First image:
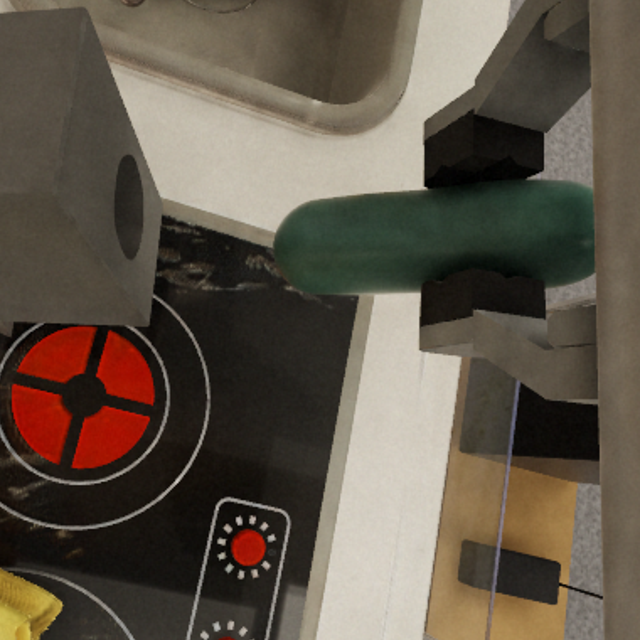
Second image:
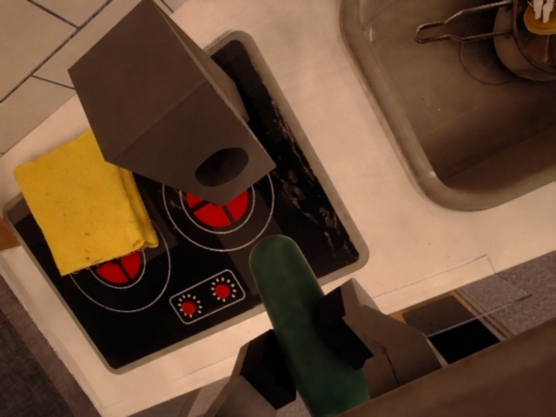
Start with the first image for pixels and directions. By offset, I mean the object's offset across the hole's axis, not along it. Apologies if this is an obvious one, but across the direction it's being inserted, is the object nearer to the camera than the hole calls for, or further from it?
further
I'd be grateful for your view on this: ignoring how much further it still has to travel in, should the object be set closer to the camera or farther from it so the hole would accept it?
closer
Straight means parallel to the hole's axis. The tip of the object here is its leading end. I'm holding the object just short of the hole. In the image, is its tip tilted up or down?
Down
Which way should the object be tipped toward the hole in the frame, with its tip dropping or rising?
rising
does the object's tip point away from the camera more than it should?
yes
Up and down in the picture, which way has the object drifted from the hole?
Down
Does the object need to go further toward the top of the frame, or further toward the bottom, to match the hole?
Further toward the top
